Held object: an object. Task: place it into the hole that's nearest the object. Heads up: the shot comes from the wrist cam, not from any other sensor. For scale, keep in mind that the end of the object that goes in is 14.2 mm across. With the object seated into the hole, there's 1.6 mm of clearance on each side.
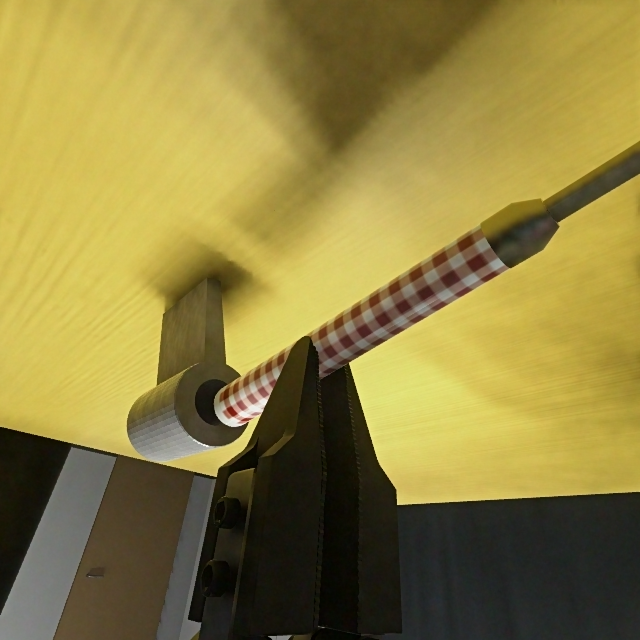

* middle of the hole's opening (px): (216, 401)
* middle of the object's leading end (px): (229, 408)
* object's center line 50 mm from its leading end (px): (328, 347)
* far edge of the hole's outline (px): (234, 394)
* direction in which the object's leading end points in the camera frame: [-0.66, 0.46, 0.59]
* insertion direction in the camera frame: [-0.70, 0.35, 0.62]
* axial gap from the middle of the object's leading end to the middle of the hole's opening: 12.2 mm
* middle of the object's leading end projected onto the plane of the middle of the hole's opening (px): (211, 415)
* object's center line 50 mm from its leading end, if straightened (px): (335, 368)

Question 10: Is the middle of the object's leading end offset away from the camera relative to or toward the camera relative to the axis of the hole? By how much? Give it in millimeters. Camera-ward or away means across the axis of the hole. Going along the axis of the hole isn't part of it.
toward, 3.8 mm

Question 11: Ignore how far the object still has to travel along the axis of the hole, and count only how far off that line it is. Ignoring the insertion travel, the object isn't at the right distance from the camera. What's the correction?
Move it farther from the camera.

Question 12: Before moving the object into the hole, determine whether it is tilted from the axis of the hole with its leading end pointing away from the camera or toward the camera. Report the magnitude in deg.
toward, 1°

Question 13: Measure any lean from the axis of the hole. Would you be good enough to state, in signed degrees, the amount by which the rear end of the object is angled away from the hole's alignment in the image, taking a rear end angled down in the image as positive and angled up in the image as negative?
-7°

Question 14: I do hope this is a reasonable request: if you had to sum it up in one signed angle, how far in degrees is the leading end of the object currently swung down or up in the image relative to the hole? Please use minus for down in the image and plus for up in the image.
-7°
